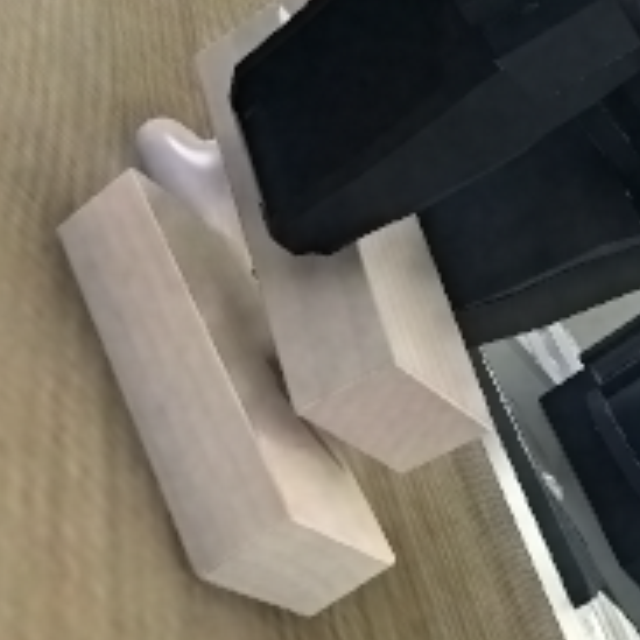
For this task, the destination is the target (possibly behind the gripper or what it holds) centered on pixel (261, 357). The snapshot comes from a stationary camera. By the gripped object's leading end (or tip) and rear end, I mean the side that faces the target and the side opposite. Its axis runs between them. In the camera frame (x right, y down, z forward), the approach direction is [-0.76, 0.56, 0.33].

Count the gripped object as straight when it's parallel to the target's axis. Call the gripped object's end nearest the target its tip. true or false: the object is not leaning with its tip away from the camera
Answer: false

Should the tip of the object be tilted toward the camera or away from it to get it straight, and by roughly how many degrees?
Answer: Toward the camera, 6°

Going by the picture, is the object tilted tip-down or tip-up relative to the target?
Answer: tip-up

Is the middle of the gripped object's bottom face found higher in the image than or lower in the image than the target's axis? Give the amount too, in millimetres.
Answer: 8.2 mm higher

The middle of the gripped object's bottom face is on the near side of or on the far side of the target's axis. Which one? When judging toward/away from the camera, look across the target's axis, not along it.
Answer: Far side

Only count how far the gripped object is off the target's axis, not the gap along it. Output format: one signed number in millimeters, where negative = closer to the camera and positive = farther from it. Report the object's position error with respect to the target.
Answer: 5.4

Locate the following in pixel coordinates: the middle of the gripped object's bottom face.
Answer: (293, 260)

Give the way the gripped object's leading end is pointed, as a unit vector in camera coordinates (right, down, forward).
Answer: [-0.79, 0.44, 0.43]

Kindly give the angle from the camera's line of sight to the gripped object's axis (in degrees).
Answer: 72

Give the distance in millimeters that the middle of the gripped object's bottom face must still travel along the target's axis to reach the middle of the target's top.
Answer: 10.5 mm

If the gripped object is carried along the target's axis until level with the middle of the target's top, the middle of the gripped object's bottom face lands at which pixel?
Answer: (235, 304)

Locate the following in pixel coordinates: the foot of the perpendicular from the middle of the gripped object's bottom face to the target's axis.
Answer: (321, 313)
